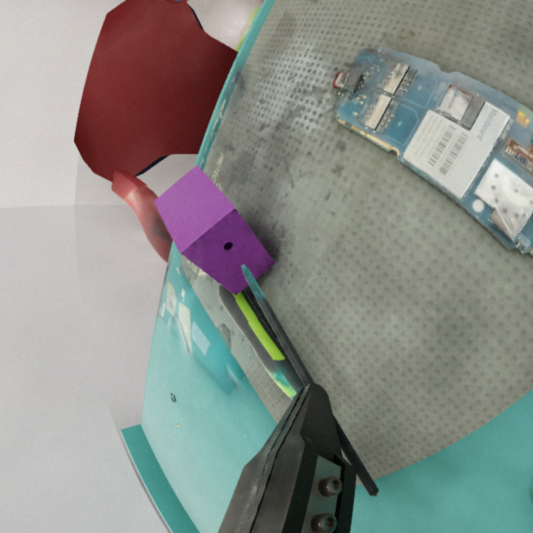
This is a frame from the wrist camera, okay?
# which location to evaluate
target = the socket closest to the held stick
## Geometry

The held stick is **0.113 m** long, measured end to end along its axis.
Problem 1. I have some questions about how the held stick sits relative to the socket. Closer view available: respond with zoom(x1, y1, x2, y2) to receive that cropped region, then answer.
zoom(200, 230, 310, 340)
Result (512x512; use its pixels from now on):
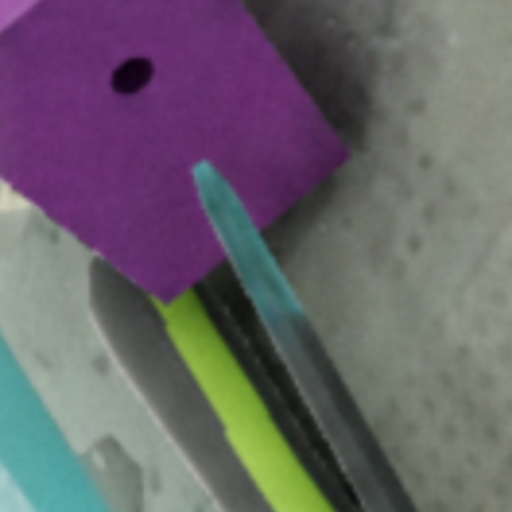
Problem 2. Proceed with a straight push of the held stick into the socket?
No. Tilt the held stick's rear end 6° right, pivoting on its leading end. Shift the held stick 6.0 mm toward the camera. Then guide it straight in.
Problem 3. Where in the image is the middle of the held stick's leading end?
[201, 168]
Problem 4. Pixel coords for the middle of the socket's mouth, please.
[132, 76]
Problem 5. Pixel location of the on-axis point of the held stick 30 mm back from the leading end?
[336, 412]
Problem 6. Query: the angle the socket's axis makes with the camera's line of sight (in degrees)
50°
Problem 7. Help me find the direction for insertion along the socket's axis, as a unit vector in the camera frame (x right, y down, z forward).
[-0.54, -0.66, 0.53]
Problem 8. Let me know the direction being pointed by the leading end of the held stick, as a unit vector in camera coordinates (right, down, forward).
[-0.44, -0.72, 0.54]
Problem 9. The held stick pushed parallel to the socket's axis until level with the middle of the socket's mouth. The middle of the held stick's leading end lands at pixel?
[155, 105]
